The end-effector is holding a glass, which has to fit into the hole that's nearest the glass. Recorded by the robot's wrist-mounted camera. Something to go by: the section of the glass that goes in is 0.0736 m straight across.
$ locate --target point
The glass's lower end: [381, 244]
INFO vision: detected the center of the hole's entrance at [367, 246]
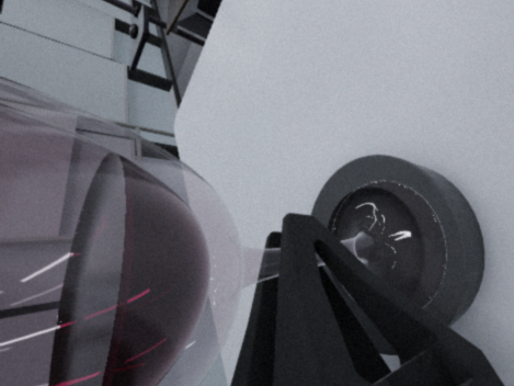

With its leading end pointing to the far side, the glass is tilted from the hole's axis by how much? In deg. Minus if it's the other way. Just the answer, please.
3

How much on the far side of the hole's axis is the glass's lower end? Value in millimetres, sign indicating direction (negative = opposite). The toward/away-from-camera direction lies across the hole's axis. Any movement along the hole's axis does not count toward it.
-14.6

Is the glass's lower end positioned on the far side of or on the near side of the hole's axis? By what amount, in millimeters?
14.6 mm to the near side

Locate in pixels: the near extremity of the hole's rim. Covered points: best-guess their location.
[422, 238]

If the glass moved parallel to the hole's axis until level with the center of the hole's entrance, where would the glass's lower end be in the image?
[387, 243]
